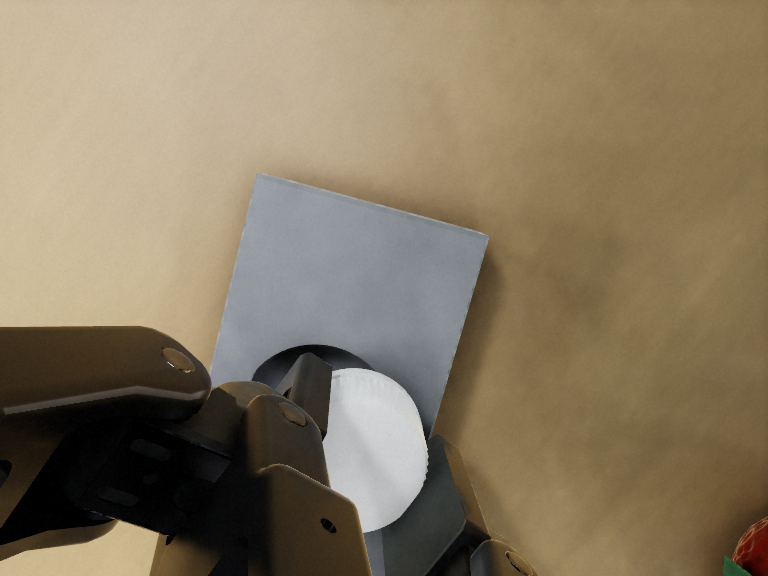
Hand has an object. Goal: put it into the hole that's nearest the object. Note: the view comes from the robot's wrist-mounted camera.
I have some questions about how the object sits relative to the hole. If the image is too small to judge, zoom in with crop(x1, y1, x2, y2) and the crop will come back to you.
crop(210, 136, 650, 576)
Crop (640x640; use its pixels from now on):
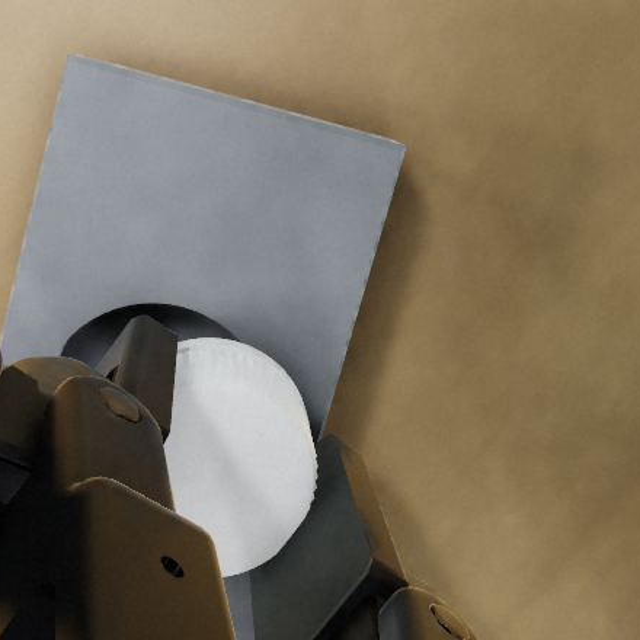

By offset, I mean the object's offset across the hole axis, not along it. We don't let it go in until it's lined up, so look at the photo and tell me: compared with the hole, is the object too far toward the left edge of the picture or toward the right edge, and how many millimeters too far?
Toward the right edge, 8.8 mm

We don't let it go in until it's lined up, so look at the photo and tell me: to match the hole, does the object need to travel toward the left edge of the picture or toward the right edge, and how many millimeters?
Toward the left edge, 8.8 mm

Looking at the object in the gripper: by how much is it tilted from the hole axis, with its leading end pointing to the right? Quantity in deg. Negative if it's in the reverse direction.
-5

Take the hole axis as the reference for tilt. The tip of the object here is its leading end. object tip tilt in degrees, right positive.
-5

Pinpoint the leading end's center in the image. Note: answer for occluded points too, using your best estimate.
(207, 434)

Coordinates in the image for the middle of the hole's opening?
(154, 416)

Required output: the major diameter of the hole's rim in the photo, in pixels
232

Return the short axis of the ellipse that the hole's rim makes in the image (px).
221

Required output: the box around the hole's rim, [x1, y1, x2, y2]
[39, 303, 270, 526]

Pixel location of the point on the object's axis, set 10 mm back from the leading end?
(209, 461)

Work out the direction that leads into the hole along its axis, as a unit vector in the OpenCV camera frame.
[0.02, -0.14, 0.99]

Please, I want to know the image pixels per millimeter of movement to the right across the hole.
6.4

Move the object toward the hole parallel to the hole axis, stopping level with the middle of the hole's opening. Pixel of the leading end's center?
(208, 429)

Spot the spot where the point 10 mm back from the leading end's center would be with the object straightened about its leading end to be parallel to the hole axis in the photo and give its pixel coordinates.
(203, 459)
